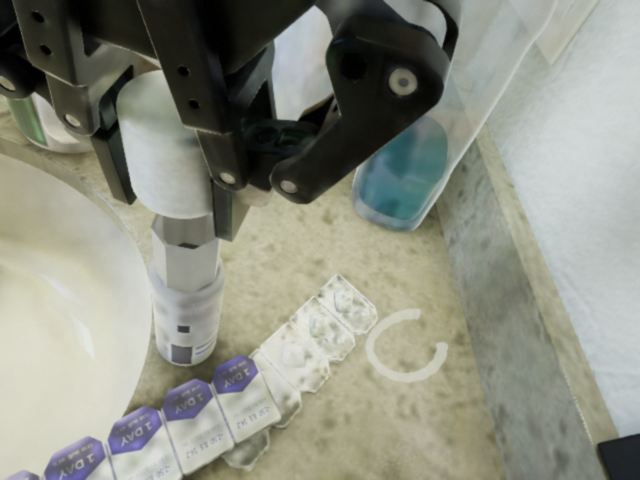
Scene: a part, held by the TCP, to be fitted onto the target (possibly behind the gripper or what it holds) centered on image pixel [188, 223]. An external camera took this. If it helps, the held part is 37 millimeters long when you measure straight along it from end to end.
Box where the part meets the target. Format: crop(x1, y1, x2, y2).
crop(20, 30, 290, 300)
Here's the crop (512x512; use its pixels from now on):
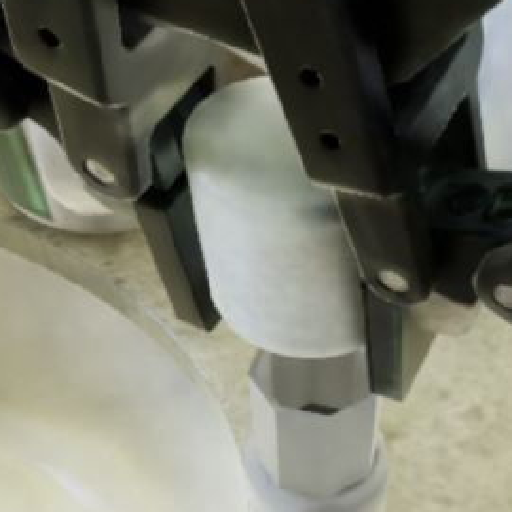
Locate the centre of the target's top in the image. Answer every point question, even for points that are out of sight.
(320, 367)
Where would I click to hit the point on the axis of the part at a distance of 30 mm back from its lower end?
(302, 170)
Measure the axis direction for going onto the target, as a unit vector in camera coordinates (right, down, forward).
[-0.24, 0.59, 0.77]
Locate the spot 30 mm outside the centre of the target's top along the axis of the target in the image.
(321, 271)
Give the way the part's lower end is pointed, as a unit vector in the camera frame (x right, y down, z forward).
[-0.21, 0.55, 0.80]
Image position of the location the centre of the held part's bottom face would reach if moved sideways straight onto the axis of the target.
(321, 277)
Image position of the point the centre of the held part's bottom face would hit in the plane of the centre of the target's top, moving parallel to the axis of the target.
(309, 379)
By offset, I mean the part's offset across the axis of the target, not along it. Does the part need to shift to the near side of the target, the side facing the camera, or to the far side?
far
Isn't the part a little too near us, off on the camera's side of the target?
Yes
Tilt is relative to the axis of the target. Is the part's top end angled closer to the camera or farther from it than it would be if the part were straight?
It's angled closer to the camera.
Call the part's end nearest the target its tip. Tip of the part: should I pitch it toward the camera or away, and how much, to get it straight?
Toward, 3°
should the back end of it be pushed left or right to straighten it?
right
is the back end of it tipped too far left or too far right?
left
